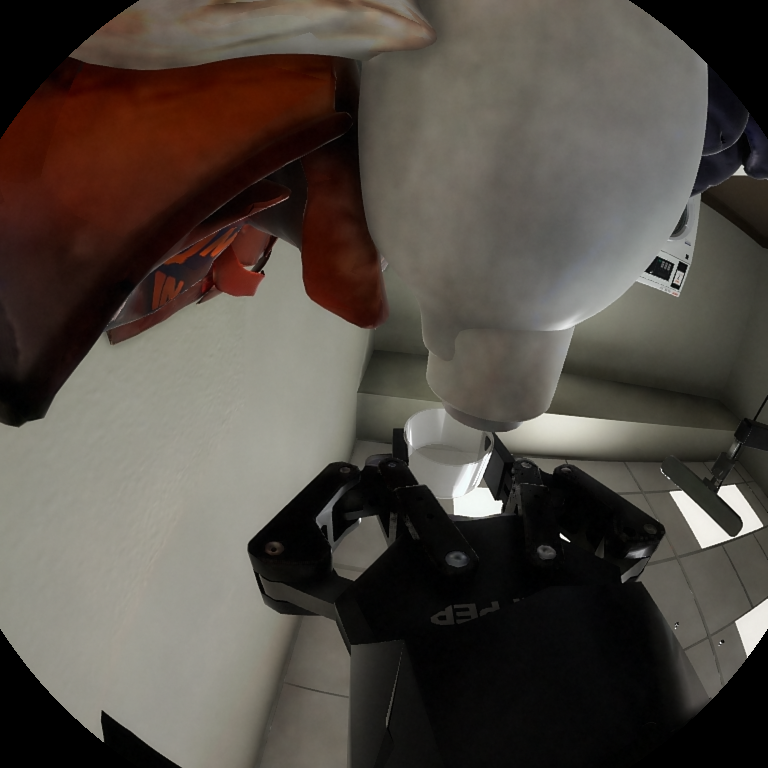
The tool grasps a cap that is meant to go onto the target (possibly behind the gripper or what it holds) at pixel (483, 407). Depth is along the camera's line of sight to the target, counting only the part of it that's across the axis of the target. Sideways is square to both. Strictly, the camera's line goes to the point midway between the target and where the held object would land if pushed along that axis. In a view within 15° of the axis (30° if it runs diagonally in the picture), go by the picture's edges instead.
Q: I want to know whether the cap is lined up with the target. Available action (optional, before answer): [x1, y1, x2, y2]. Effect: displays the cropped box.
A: [310, 240, 570, 500]
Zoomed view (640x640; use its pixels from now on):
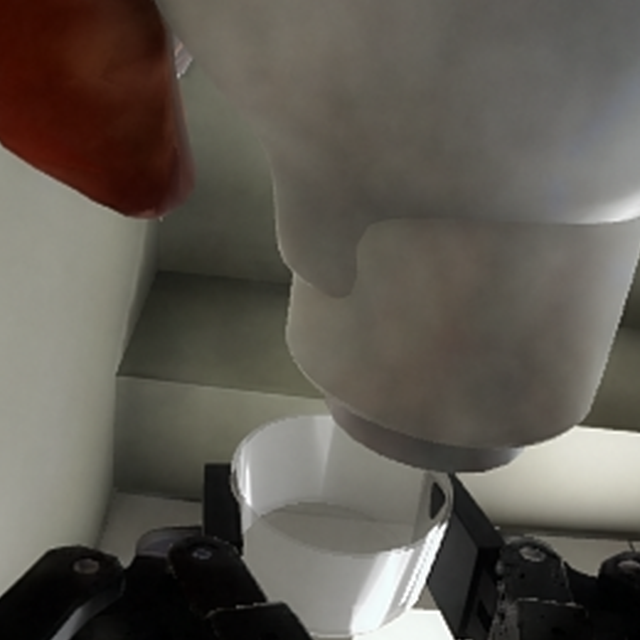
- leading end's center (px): (343, 476)
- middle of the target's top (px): (428, 411)
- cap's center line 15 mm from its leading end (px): (332, 529)
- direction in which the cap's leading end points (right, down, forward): [0.03, -0.86, -0.51]
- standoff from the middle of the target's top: 1.8 cm
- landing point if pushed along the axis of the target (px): (360, 399)
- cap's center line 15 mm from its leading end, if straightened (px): (330, 531)

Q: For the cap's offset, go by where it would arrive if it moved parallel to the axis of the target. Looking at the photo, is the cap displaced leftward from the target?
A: Yes

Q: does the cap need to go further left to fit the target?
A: no

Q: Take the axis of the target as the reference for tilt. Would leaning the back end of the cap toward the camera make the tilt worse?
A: No

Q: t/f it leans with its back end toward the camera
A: false
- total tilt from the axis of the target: 3 degrees
